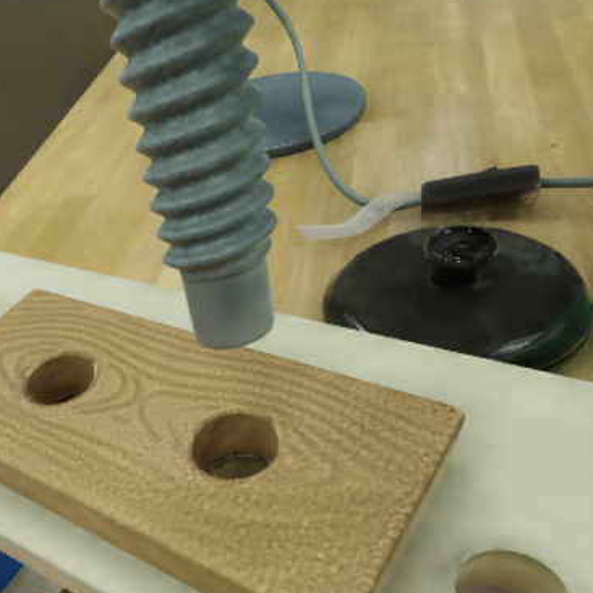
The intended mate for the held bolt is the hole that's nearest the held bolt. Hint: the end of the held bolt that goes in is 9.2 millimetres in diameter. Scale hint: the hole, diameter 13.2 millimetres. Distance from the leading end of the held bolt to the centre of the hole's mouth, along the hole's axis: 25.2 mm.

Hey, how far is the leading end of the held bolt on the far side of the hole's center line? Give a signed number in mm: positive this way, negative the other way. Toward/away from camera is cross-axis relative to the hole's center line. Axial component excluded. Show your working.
Leading end at [235, 332], hole at [234, 442]
Gap along the axis ≈ 25.2 mm
Pushed straight in, it lands at [250, 479]
Its miss has a component of 38.1 px nearer to the camera
Scale that way ≈ 5.25 px/mm
Offset = 38.1 / 5.25 = 7.3 mm
Answer: -7.3
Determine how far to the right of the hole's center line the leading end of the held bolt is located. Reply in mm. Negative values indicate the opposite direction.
1.6
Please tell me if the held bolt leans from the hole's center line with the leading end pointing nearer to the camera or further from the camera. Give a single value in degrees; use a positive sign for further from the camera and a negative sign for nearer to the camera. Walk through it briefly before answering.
If it were straight, the held bolt would be seen about 53° from end-on
It's seen about 66° from end-on
Its rear end leans 66 - 53 = 13° further from the camera, so its leading end points nearer to the camera
Answer: -13
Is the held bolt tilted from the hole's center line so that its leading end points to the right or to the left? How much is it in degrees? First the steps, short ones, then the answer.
Leading end at [235, 332]
20 mm back along its center line: [195, 113]
If it were straight, that would be at [213, 123]
The difference has a component of 16.4 px to the left
At about 12.47 px/mm, that's 16.4 / 12.47 = 1.3 mm
Its rear end leans asin(1.3 / 20) = 4° that way, so its leading end points to the right
Answer: 4° right
